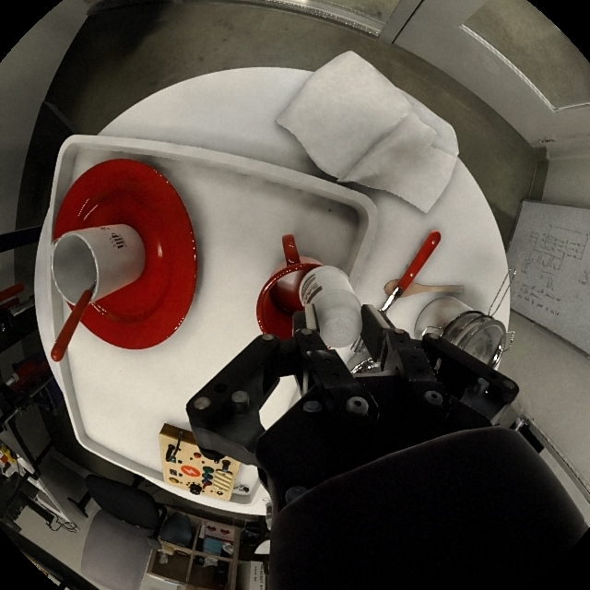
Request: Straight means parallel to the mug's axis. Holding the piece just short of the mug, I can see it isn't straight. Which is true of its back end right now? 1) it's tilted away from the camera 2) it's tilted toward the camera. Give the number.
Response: 1
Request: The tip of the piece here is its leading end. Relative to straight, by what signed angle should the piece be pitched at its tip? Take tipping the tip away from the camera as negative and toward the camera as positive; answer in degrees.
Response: -3°
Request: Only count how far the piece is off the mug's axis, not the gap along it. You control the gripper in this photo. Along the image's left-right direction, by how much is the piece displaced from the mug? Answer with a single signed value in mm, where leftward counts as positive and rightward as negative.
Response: -21.5 mm
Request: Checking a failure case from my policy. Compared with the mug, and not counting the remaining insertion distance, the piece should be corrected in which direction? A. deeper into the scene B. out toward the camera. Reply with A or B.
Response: A
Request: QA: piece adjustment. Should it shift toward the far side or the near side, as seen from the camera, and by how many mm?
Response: Far side, 18.2 mm
